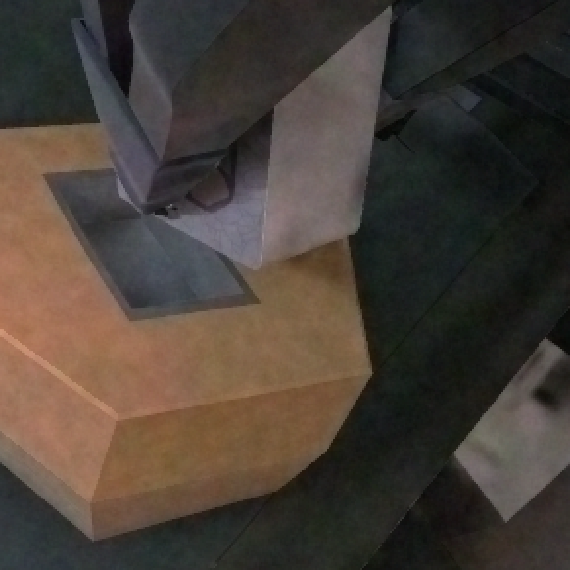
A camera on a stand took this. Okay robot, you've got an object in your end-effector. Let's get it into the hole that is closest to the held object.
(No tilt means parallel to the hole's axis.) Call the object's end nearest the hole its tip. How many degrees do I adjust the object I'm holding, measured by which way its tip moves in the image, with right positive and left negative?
-14.0°

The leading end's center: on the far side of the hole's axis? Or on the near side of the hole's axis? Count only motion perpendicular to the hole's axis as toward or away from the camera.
Near side

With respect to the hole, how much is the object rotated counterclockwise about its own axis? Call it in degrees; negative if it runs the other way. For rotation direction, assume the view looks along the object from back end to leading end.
+10.3

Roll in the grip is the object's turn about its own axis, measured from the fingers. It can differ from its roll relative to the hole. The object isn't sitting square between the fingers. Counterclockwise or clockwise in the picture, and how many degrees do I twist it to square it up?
Clockwise, 6.9°

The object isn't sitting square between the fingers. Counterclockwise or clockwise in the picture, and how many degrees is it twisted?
Counterclockwise, 6.9°

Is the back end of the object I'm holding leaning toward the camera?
No.
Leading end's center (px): (229, 214)
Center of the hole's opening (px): (143, 233)
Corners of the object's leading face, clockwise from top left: (117, 195), (205, 169), (358, 237), (259, 273)
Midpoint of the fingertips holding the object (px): (222, 145)
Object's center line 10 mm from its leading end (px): (232, 160)
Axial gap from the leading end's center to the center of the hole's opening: 13.4 mm
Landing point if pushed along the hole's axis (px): (207, 273)
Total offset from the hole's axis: 14.8 mm
